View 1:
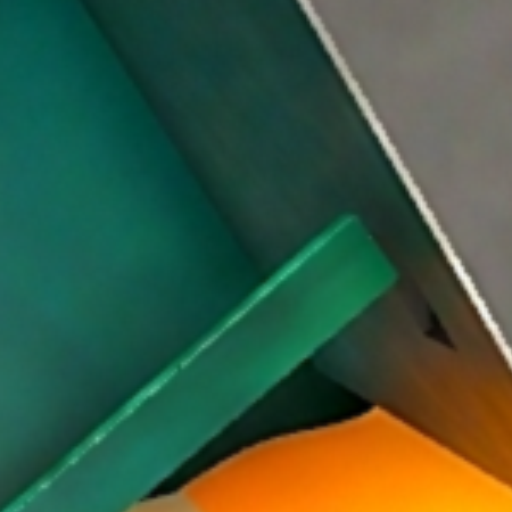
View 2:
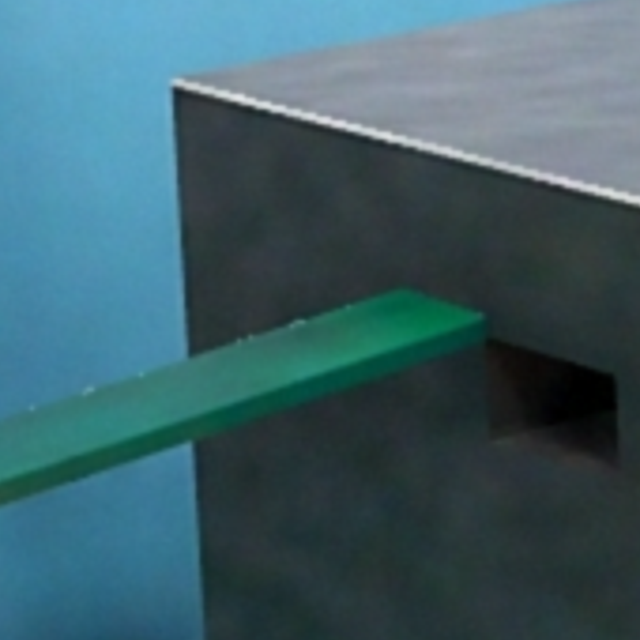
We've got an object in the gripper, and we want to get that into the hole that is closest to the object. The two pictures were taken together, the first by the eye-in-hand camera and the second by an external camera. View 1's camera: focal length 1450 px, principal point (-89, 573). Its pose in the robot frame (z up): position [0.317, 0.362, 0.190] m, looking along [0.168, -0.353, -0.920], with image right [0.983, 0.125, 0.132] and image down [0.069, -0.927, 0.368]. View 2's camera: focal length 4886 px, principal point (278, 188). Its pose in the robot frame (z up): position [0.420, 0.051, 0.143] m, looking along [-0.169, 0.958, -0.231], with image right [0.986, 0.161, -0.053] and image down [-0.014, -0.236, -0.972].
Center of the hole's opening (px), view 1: (408, 289)
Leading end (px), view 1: (374, 243)
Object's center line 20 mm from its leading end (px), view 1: (203, 391)
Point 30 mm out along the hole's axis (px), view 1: (154, 479)
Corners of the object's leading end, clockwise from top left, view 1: (347, 209), (355, 213), (401, 277), (393, 272)
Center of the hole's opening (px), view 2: (550, 408)
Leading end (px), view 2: (446, 313)
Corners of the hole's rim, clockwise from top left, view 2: (483, 335), (615, 375), (620, 483), (488, 440)
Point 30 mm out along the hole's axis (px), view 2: (152, 509)
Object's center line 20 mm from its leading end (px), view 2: (205, 393)
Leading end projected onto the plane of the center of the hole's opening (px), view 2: (470, 307)
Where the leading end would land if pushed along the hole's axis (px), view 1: (391, 230)
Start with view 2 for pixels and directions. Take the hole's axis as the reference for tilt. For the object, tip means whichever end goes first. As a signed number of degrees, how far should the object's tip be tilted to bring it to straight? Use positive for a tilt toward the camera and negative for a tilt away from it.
+4.3°
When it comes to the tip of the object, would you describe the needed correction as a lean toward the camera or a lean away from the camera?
Toward
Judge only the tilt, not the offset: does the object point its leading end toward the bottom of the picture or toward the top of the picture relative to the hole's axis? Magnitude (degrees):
4.1° up
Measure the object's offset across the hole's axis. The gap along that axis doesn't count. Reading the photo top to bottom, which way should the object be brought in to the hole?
Toward the bottom
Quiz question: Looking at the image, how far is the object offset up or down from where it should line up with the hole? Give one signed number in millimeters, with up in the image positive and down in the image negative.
+7.4 mm
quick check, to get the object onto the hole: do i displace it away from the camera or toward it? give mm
toward the camera, 5.9 mm
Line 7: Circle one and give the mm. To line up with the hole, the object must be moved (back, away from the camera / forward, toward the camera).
Forward, toward the camera, 5.9 mm
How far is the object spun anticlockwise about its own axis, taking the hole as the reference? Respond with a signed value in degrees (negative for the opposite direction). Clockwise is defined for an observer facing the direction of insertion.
-4.8
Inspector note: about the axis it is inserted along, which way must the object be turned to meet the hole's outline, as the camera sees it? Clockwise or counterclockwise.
counterclockwise
